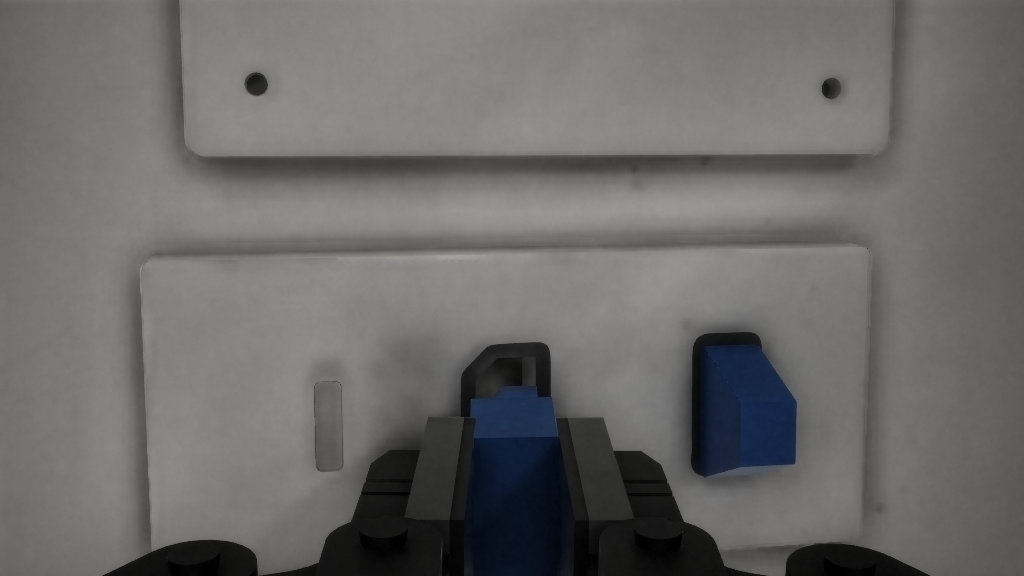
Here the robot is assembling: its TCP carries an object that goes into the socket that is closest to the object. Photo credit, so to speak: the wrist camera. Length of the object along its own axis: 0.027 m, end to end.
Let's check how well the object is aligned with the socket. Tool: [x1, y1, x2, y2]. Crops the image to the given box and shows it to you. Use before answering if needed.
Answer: [400, 280, 690, 570]
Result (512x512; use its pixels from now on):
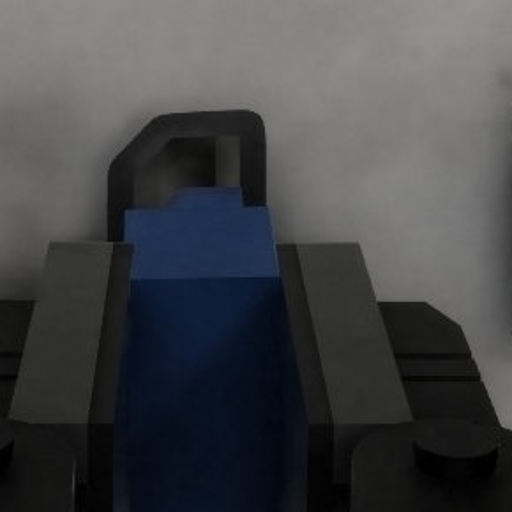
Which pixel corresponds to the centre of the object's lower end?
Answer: (197, 282)
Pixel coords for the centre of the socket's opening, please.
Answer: (187, 239)
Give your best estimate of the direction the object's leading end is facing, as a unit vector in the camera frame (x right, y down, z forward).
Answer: [-0.01, -0.22, 0.98]
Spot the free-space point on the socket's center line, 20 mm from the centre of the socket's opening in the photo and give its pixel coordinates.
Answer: (232, 297)
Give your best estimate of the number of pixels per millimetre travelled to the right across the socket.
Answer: 11.0
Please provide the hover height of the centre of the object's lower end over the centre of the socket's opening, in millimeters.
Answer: 1.5
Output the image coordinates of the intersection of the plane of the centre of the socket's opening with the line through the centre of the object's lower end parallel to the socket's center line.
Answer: (194, 278)
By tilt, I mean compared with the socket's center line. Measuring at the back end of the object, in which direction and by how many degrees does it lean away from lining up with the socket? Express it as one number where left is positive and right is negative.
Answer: +10°
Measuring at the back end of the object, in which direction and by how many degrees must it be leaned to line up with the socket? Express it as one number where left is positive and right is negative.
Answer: -10°
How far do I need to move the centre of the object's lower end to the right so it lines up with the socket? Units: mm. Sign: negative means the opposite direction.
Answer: -0.7
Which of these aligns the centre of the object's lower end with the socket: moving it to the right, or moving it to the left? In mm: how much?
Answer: 0.7 mm left
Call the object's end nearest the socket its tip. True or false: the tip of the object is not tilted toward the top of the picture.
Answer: False
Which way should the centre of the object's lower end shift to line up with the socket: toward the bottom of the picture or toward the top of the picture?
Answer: Up
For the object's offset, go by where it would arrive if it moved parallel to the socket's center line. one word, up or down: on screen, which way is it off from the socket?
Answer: down
